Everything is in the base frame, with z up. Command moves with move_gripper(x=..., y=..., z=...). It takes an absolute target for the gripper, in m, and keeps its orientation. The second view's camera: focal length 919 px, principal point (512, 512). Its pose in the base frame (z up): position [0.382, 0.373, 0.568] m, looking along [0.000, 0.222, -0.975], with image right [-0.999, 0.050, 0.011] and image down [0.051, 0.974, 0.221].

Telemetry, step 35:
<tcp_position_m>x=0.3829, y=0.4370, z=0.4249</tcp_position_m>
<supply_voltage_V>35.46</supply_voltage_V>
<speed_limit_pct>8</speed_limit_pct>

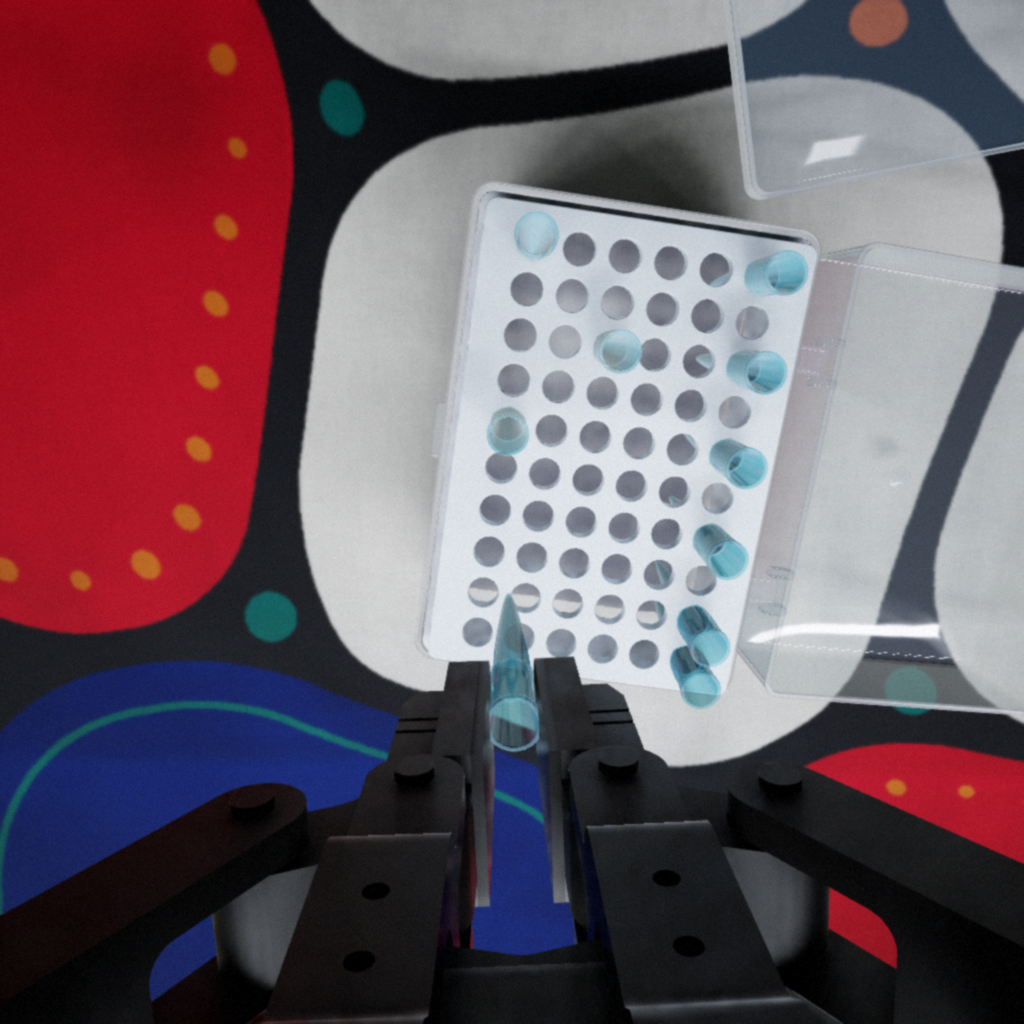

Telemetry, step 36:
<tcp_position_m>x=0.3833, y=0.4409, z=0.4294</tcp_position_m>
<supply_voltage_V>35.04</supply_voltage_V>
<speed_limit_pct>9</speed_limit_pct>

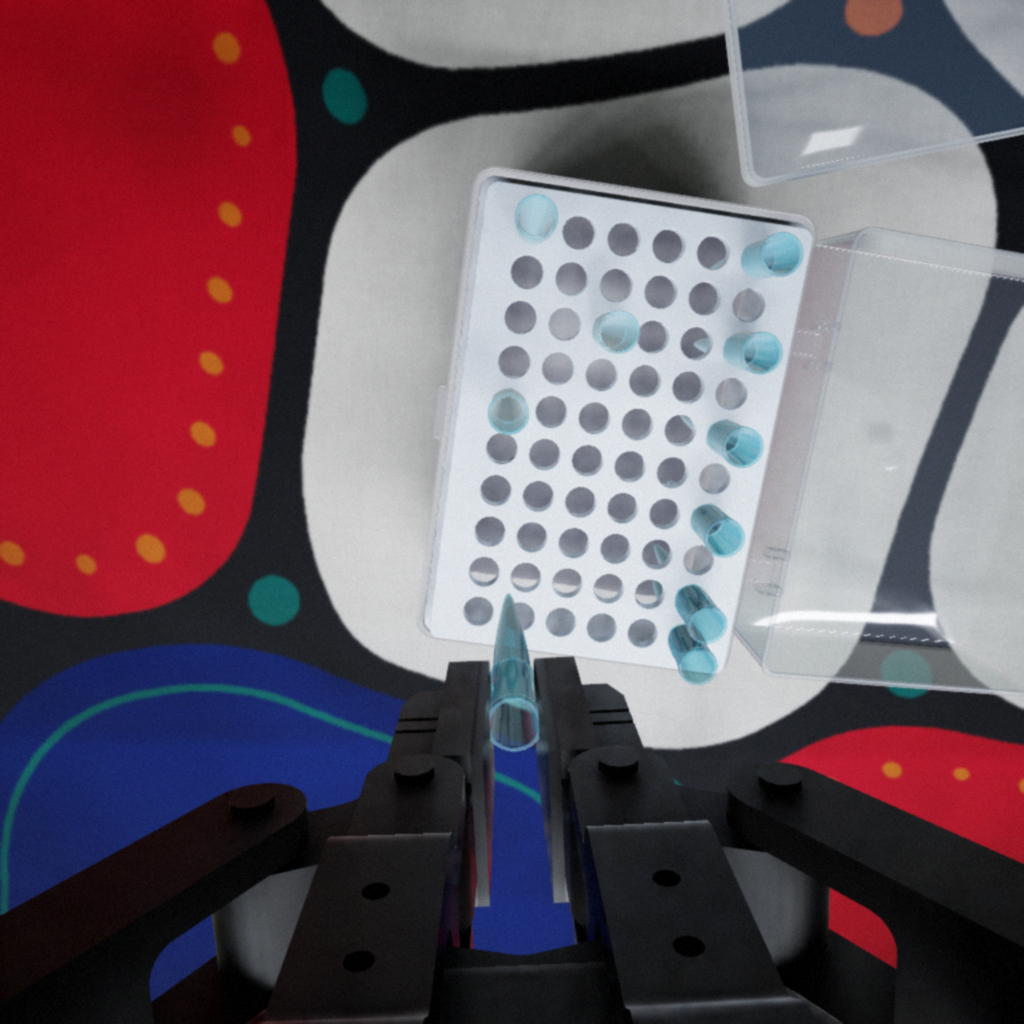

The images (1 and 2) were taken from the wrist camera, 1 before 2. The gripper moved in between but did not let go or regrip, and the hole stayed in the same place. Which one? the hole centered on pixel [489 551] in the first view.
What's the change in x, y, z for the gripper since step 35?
x=0.0004, y=0.0039, z=0.0045
